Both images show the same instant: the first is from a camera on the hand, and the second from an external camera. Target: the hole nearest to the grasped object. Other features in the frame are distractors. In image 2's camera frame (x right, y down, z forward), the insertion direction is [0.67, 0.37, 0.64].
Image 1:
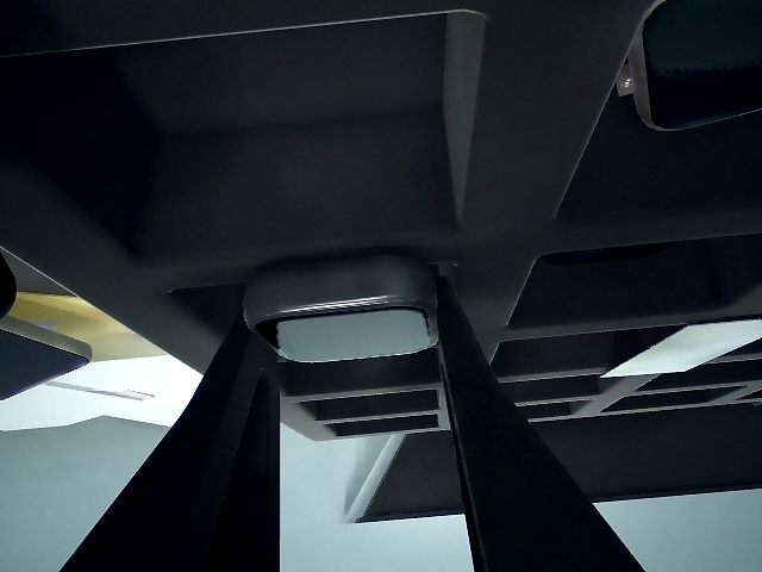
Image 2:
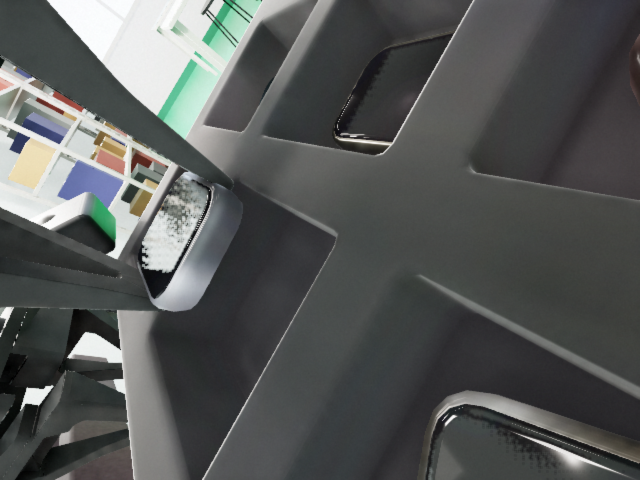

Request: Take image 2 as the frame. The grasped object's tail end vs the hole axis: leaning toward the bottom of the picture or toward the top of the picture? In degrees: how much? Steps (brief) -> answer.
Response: Leading end at [203, 242]
10 mm back along its center line: [173, 230]
If it were straight, that would be at [173, 229]
The difference has a component of 0.3 px toward the bottom of the picture
At about 3.34 px/mm, that's 0.3 / 3.34 = 0.1 mm
Its tail end leans asin(0.1 / 10) = 1° that way, so its leading end points toward the top of the picture
So: down, 1 deg
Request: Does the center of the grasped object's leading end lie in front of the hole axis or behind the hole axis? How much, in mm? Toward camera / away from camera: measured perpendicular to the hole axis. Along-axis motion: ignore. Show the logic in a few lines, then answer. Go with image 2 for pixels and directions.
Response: Image 2: leading end at [203, 242], hole at [217, 296]
Image 1: leading end at [347, 287], hole at [328, 316]
Let g be the gap along the axis, d the offset away from image 2's camera, and s the offset downward in image 2
s ≈ -13.5 mm
In image 2 it looks 10.0 mm out along the axis: 0.89 g + 0.46 d + 0.04 s = 10.0
In image 1 it looks -6.1 mm out along the axis: 0.96 g - 0.26 d + 0.11 s = -6.1
Solving: g = 0.9 mm, d = 21.1 mm
So: behind, 21.1 mm
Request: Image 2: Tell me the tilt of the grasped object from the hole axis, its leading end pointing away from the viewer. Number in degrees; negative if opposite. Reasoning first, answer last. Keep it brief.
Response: If it were straight, the grasped object would be seen about 68° from end-on
It's seen about 68° from end-on
Its tail end leans 68 - 68 = 0°
So: 0
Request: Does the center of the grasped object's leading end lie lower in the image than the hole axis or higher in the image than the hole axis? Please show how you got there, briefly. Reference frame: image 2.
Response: Leading end at [203, 242], hole at [217, 296]
Gap along the axis ≈ 0.9 mm
Pushed straight in, it lands at [206, 243]
Its miss has a component of 46.5 px toward the top of the picture
Scale that way ≈ 3.46 px/mm
Offset = 46.5 / 3.46 = 13.4 mm
So: higher
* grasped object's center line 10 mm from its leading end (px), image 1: [350, 332]
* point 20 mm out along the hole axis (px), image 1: [333, 397]
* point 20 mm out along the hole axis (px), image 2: [139, 274]
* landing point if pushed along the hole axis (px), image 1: [347, 283]
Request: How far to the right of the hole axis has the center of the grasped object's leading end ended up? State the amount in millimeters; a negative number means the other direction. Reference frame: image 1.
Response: 4.7
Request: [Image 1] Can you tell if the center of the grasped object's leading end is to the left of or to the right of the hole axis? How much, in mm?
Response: right, 4.7 mm
